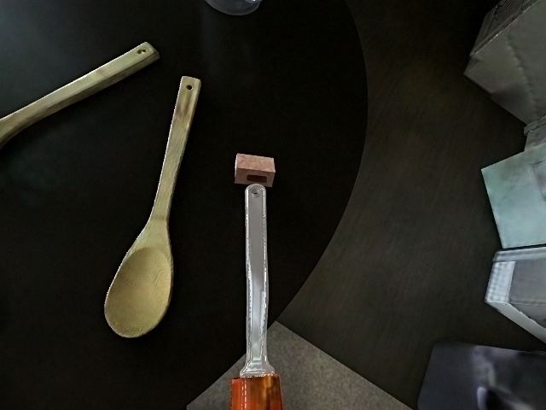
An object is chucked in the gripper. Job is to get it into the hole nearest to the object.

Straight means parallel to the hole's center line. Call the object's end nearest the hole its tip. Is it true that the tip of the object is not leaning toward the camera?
No
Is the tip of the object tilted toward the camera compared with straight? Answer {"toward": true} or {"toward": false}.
{"toward": true}
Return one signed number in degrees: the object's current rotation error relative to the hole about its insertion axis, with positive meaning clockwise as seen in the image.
-17
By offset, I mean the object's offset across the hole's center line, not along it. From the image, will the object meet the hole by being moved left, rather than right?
No
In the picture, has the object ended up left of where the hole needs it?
Yes
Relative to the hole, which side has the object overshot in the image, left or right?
Left
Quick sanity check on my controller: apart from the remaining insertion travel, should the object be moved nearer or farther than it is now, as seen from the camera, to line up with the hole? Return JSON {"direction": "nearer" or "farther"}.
{"direction": "farther"}
